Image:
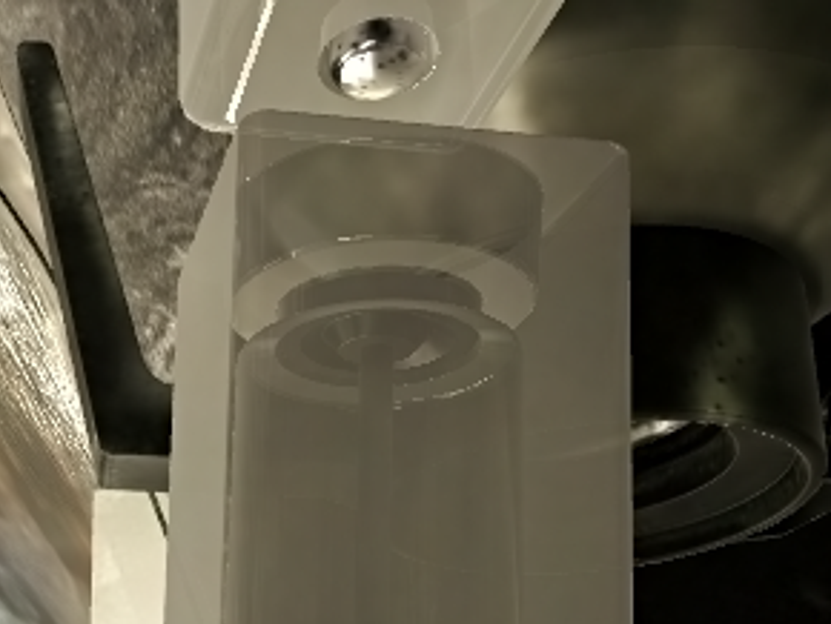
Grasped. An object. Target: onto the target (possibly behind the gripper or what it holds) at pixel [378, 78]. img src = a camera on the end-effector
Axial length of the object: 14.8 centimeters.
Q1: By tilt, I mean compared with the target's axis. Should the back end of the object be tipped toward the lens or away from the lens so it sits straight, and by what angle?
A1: Toward the lens, 5°

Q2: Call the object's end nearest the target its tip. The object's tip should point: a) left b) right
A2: a

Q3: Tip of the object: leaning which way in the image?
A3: Right

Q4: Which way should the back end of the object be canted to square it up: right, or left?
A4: It should be canted right.
